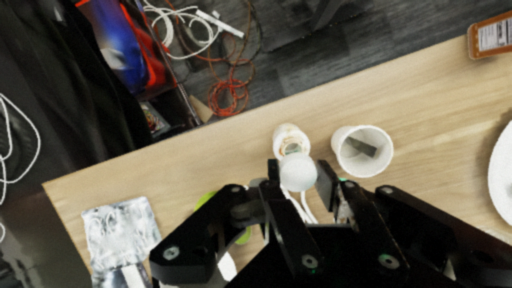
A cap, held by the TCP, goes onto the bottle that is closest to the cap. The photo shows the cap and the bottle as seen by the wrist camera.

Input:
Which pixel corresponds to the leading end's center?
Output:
(296, 168)
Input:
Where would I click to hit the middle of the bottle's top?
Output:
(293, 151)
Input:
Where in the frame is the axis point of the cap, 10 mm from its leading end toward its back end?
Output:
(298, 175)
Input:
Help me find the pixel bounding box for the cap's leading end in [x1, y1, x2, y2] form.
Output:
[277, 152, 314, 184]
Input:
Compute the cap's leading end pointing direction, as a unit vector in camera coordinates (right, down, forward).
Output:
[0.02, -0.38, 0.93]
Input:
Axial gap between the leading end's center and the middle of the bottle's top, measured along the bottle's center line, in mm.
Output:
Can't tell exactly from nearly end-on: roughly 60 to 85 mm. A side view would help.
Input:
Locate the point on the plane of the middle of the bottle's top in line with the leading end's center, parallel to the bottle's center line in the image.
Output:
(289, 148)
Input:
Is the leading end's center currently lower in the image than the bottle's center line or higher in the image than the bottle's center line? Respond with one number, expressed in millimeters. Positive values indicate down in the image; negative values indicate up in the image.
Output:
-4
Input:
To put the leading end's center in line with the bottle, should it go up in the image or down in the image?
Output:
down
